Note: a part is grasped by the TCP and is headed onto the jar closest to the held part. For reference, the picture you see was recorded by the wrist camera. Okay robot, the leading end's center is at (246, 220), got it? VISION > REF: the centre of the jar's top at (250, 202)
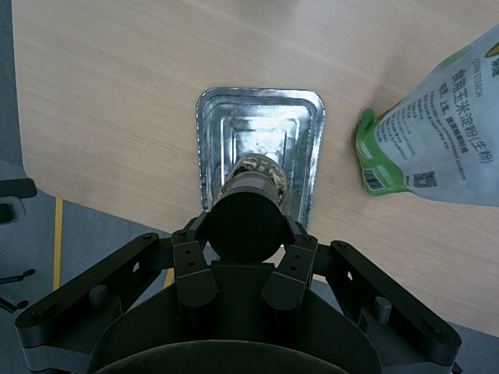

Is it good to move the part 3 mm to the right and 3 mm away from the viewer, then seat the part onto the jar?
No. That move goes the wrong way. Swing the part's tail end 5° away from the viewer, pivoting on its leading end. Shift the part 3 mm to the right and 3 mm toward the viewer. Then push it straight on.
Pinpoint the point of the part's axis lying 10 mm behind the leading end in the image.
(246, 225)
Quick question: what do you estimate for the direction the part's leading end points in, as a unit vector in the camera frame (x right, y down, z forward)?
[0.01, -0.22, 0.97]
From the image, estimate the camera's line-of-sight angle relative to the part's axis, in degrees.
24
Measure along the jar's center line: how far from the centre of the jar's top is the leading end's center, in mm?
Hard to tell at this size: probably 25 to 44 mm. A closer look would settle it.
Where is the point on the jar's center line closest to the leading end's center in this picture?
(250, 217)
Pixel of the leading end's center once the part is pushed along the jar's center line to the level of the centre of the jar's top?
(247, 205)
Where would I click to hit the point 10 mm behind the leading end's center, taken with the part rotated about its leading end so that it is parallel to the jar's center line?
(245, 226)
